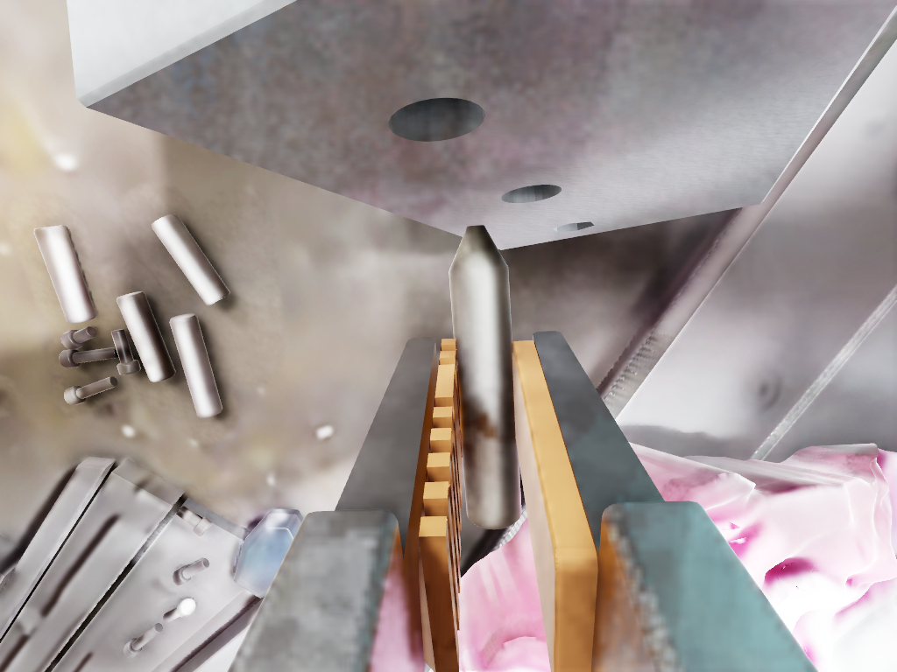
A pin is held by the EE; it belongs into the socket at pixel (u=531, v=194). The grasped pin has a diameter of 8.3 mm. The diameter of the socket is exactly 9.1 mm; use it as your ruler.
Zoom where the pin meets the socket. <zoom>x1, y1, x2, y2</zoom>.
<zoom>300, 110, 630, 440</zoom>
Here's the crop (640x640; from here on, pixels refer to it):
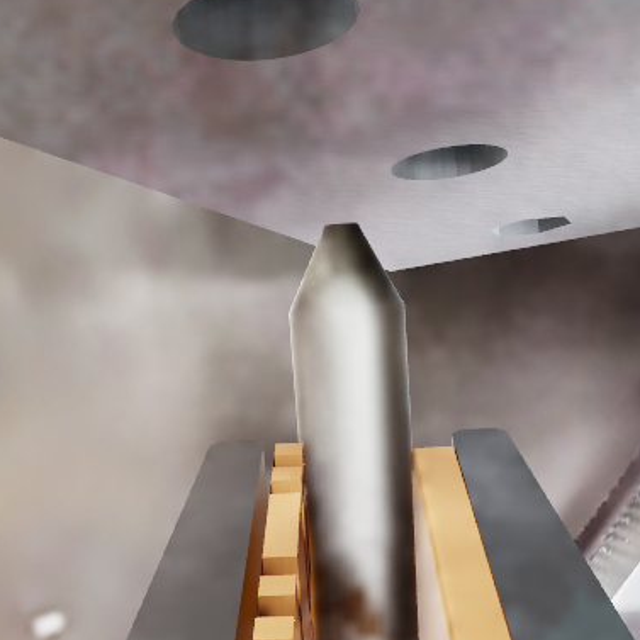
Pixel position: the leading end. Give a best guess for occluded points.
(341, 224)
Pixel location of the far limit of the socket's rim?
(447, 178)
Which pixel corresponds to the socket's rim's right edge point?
(508, 155)
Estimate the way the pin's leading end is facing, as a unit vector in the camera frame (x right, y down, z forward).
[-0.07, -0.98, -0.16]
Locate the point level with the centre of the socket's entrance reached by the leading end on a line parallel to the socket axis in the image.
(333, 150)
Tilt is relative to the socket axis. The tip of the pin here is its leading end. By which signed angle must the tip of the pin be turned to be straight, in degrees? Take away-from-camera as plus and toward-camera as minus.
+9°
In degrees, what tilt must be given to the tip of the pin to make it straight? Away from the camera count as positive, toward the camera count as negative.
+9°
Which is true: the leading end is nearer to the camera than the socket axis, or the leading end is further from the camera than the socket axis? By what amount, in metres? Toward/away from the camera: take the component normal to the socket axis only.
nearer, 0.0077 m
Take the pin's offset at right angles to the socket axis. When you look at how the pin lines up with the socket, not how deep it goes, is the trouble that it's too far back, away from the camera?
No
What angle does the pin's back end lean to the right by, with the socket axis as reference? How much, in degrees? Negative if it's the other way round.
-3
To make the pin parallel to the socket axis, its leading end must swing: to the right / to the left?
left
